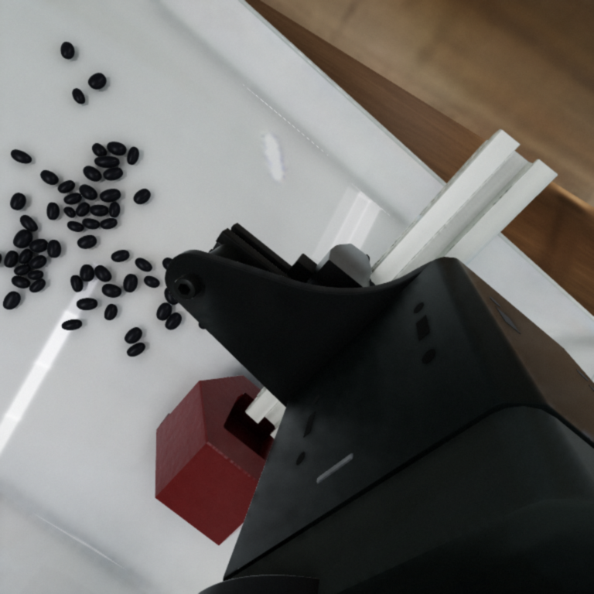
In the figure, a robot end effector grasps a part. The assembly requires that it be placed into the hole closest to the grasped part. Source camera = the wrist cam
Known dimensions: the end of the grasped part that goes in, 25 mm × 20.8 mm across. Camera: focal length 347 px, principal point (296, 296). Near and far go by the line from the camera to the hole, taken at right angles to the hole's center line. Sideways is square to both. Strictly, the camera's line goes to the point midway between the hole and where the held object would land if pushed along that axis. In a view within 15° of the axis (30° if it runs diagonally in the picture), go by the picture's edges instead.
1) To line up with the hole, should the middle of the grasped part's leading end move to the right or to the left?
left
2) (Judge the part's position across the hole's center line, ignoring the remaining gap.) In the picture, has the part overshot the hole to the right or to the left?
It has overshot to the right.
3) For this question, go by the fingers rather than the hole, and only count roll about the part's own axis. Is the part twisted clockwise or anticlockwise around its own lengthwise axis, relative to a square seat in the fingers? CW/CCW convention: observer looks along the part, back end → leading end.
clockwise
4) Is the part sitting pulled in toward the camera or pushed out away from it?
Pushed out away from the camera, 2 mm.
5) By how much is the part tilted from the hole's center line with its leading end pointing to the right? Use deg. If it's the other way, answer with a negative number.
1
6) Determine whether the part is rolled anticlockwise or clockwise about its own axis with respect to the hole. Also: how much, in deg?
clockwise, 8°
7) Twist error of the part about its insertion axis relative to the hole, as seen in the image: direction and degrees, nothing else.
clockwise 8°
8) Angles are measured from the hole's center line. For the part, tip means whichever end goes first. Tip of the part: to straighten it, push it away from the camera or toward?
Toward
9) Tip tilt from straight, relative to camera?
5° away from the camera.
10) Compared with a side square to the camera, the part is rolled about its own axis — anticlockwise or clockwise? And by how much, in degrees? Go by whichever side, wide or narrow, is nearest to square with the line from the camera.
anticlockwise, 7°
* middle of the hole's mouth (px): (255, 424)
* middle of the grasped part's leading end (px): (273, 414)
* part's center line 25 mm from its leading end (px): (311, 374)
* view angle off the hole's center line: 58°
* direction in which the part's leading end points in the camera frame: [-0.61, 0.73, 0.31]
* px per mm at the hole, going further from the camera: 1.4
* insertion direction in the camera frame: [-0.65, 0.73, 0.23]
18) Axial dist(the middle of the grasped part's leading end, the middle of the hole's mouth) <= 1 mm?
no
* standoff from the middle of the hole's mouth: 8 mm
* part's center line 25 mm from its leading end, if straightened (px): (313, 373)
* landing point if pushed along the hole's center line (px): (261, 426)
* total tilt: 5°
